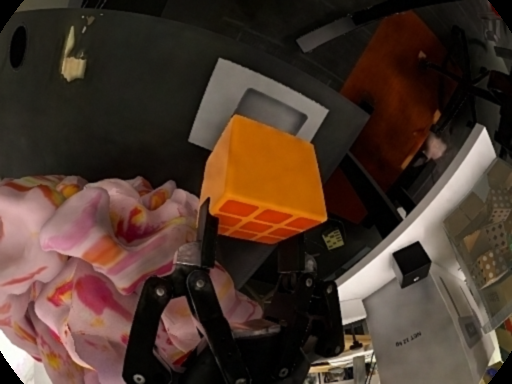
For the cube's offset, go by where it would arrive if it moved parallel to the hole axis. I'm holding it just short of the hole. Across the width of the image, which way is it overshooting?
To the left.

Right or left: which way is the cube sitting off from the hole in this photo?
left

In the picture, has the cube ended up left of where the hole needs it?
Yes

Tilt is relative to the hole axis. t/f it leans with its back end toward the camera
false

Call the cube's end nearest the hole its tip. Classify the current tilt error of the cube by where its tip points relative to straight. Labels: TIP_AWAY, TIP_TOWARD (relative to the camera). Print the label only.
TIP_TOWARD

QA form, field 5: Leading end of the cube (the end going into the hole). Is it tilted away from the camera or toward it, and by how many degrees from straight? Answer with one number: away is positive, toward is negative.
-26°

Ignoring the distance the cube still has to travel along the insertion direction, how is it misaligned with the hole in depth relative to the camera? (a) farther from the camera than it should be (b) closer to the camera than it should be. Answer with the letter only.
a
